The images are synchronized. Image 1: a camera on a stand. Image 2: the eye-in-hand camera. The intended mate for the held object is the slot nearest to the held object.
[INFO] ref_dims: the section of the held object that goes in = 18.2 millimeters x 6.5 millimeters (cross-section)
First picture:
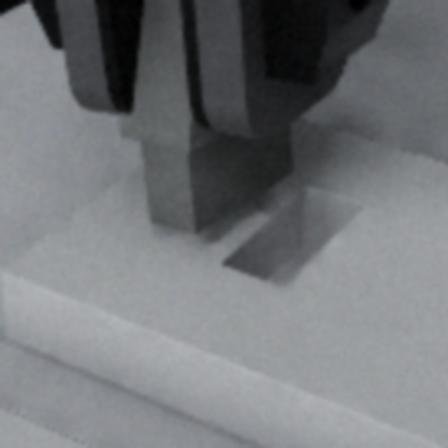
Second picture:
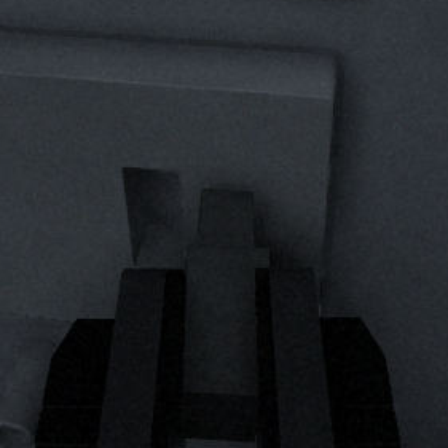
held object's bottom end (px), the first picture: (223, 196)
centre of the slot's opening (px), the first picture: (295, 232)
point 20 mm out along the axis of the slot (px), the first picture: (307, 64)
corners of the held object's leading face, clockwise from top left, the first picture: (149, 222), (248, 160), (293, 171), (195, 235)
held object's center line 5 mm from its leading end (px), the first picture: (220, 154)
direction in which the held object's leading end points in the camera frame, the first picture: [0.07, 0.85, 0.52]
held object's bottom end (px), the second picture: (221, 237)
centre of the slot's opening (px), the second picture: (155, 222)
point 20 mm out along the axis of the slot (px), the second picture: (119, 347)
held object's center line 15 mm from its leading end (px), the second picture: (220, 335)
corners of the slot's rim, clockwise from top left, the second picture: (121, 167), (179, 172), (186, 273), (133, 268)
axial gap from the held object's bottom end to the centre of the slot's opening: 2 mm
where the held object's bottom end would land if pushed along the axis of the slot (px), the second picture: (223, 228)
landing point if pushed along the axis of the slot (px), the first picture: (223, 208)

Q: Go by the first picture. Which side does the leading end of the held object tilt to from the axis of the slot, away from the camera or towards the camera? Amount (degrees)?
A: 5.4 deg towards

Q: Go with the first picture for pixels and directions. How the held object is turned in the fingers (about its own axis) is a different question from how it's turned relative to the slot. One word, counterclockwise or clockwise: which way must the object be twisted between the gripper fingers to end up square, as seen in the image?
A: counterclockwise

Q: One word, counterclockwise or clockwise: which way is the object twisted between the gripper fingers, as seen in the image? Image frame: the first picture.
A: clockwise

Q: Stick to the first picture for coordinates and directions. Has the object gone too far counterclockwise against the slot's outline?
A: No

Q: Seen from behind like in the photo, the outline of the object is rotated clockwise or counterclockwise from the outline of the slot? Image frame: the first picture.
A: clockwise

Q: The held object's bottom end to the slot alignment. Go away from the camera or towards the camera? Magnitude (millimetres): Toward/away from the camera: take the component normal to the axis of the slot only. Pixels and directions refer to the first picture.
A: 4 mm towards

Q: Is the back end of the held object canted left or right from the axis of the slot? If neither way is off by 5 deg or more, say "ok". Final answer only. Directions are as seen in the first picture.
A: left
